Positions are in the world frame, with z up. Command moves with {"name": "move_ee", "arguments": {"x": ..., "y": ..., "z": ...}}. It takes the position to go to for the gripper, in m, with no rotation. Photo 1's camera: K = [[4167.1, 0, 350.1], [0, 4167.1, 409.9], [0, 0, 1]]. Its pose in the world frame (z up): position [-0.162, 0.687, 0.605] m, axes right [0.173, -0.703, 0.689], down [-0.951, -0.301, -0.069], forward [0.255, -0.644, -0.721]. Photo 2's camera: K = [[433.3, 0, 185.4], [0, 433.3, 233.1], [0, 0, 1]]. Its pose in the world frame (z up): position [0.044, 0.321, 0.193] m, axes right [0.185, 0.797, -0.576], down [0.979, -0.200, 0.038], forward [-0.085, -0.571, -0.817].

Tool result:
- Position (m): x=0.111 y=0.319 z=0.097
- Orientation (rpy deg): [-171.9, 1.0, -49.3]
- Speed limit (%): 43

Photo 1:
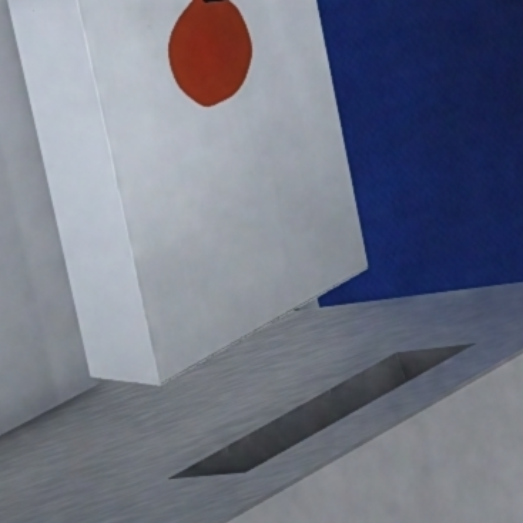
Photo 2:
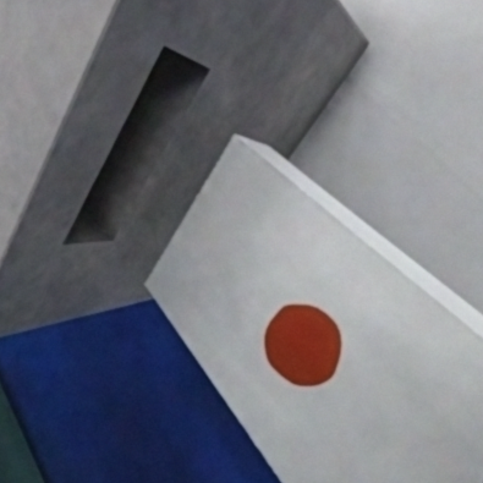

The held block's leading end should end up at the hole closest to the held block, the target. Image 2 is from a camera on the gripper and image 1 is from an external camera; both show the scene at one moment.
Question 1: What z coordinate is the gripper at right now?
0.097 m

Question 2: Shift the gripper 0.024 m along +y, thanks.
{"name": "move_ee", "arguments": {"x": 0.111, "y": 0.343, "z": 0.097}}

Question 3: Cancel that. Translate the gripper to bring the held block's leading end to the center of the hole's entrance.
{"name": "move_ee", "arguments": {"x": 0.094, "y": 0.316, "z": 0.121}}
